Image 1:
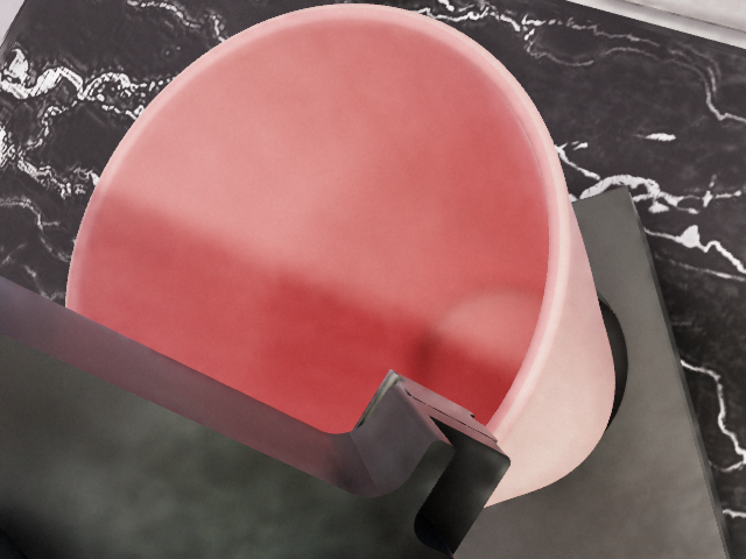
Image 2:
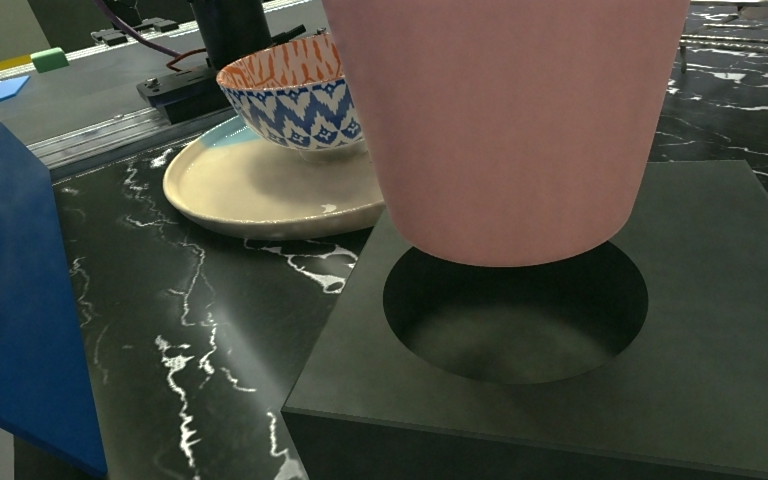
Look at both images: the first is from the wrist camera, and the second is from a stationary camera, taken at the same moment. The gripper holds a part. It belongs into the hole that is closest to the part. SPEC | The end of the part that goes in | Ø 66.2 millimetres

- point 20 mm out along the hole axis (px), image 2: (504, 219)
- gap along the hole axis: 20.3 mm
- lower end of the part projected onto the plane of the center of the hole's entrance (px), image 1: (525, 393)
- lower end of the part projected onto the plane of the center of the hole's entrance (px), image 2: (506, 261)
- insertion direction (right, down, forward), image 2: [0.16, 0.82, 0.55]
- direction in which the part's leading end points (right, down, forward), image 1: [0.40, 0.26, 0.88]
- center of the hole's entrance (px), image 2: (507, 283)
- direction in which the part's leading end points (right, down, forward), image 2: [0.16, 0.82, 0.54]
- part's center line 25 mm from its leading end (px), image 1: (482, 369)
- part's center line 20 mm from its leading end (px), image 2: (501, 126)
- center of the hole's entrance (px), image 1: (516, 363)
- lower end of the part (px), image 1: (507, 383)
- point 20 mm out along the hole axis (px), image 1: (498, 352)
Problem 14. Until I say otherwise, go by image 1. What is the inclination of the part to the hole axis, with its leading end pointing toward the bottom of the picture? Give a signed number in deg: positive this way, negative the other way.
-0.2
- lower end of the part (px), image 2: (504, 199)
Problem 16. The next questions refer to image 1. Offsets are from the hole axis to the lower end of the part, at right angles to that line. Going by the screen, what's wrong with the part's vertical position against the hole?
It's low
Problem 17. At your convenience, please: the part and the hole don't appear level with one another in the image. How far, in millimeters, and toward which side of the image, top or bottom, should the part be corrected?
Toward the top, 9.5 mm
